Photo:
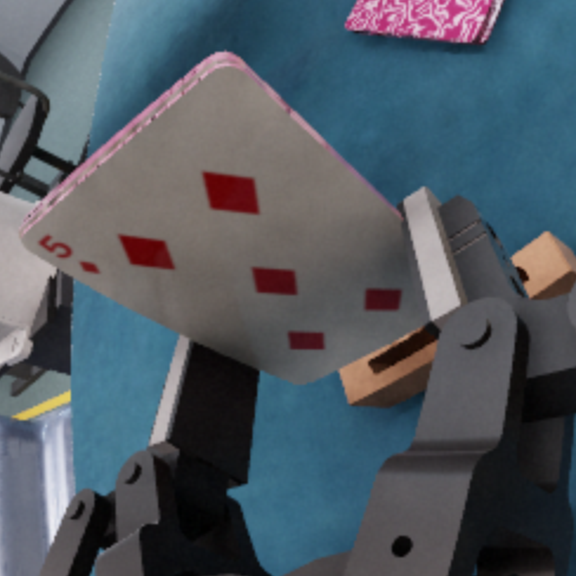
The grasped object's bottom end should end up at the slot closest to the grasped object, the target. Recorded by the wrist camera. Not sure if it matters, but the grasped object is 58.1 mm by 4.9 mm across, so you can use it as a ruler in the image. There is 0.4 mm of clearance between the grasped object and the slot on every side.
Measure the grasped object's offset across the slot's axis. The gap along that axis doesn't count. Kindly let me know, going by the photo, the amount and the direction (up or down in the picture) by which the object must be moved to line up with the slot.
Up, 7.7 mm
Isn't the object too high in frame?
No
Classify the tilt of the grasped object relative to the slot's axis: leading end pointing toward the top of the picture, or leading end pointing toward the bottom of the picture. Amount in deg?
10° down
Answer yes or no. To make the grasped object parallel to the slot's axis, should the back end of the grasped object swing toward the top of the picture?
No
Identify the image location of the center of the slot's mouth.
[443, 325]
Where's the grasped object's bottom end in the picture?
[383, 338]
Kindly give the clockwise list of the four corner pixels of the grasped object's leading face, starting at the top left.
[299, 372], [473, 279], [480, 294], [302, 387]
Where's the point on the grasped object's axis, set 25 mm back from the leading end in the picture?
[326, 306]
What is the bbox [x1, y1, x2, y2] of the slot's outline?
[367, 266, 530, 373]
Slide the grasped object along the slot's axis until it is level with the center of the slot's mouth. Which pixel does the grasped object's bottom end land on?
[432, 348]
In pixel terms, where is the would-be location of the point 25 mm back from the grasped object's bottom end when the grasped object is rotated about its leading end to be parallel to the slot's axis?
[319, 323]
